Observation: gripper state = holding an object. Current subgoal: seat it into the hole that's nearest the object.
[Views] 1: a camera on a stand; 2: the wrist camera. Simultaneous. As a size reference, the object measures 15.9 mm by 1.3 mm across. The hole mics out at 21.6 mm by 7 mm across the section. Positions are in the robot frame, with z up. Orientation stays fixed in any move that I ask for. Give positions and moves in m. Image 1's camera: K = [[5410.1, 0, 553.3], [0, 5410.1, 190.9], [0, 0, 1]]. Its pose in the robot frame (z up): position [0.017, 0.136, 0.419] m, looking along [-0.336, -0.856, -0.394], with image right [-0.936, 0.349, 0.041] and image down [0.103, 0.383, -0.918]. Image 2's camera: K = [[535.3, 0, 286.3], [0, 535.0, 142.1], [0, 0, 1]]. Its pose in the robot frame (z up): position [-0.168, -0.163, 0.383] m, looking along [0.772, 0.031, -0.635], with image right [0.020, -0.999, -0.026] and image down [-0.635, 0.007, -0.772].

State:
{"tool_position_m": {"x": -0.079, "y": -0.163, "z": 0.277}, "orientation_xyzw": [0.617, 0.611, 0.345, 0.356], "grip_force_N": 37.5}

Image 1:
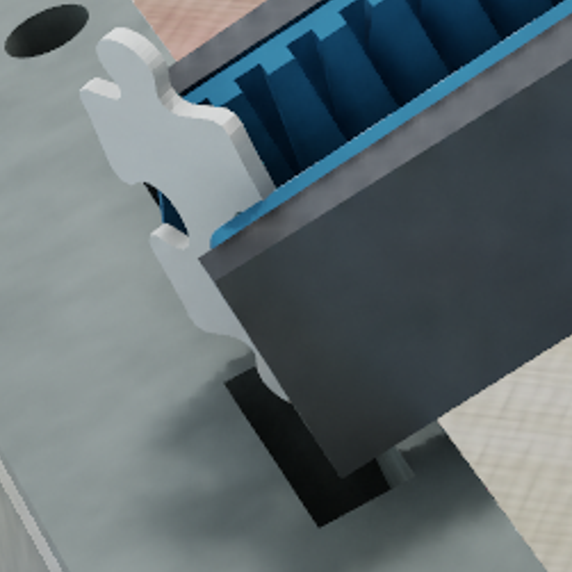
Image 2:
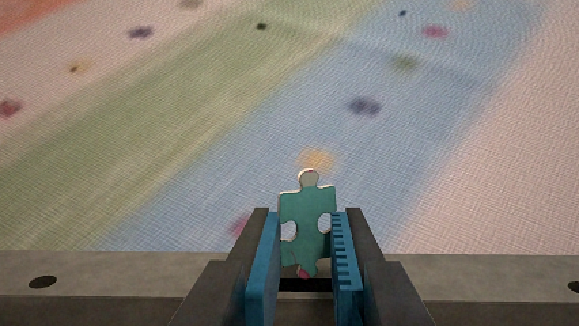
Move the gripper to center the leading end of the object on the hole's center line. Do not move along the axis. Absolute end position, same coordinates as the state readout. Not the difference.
{"x": -0.079, "y": -0.163, "z": 0.277}
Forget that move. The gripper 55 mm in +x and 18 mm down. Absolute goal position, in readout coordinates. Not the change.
{"x": -0.024, "y": -0.163, "z": 0.259}
